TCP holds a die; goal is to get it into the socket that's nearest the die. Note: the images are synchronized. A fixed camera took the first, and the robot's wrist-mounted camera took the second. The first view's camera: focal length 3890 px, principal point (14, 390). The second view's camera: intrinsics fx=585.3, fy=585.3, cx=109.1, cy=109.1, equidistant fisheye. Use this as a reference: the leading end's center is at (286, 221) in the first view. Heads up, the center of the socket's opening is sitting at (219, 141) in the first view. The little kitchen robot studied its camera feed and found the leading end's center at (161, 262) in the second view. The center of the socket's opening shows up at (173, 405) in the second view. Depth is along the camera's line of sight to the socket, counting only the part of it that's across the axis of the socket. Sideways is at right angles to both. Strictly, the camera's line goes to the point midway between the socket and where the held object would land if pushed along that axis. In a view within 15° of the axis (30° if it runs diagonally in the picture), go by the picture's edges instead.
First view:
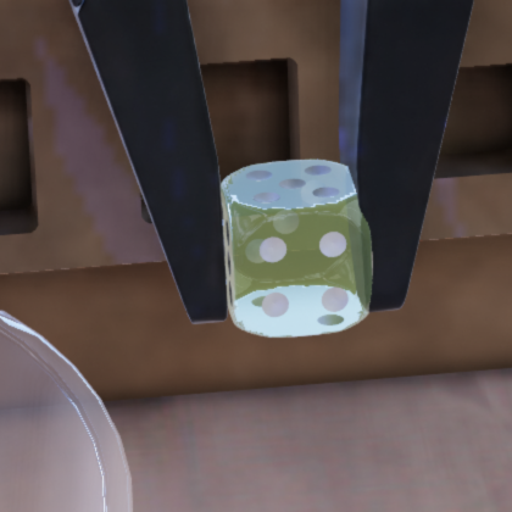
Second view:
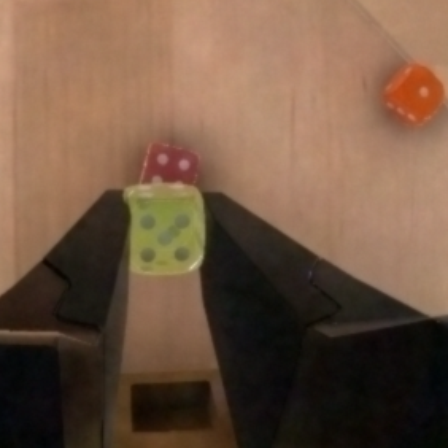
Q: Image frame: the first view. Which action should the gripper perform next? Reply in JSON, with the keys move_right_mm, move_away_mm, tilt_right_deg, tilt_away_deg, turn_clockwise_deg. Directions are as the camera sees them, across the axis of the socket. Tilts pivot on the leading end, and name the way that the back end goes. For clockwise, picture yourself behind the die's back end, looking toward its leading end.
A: {"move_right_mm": -3.1, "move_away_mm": 1.4, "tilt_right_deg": 2, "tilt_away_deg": -3, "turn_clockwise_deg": 1}

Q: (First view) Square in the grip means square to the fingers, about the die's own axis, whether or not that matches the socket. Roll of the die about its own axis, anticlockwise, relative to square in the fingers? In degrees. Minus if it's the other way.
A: -1
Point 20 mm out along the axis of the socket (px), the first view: (243, 198)
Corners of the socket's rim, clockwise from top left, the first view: (134, 69), (297, 57), (302, 211), (142, 224)
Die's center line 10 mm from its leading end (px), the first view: (298, 259)
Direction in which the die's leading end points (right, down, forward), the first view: [-0.06, -0.42, 0.91]
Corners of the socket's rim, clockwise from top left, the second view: (130, 383), (209, 379), (220, 427), (131, 432)
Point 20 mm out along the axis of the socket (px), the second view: (173, 326)
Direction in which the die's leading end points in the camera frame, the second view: [0.02, 1.00, 0.08]
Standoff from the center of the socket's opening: 35.1 mm
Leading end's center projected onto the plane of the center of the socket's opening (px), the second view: (162, 412)
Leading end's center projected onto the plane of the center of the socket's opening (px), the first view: (240, 119)

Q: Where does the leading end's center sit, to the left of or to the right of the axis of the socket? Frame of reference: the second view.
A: Left

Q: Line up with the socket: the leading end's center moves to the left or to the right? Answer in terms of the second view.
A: Right

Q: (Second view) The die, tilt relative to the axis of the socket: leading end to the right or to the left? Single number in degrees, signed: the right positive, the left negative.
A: -1

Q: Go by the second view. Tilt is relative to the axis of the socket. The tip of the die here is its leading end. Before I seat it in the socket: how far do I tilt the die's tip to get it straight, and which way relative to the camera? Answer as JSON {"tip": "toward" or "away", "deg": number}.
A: {"tip": "away", "deg": 3}
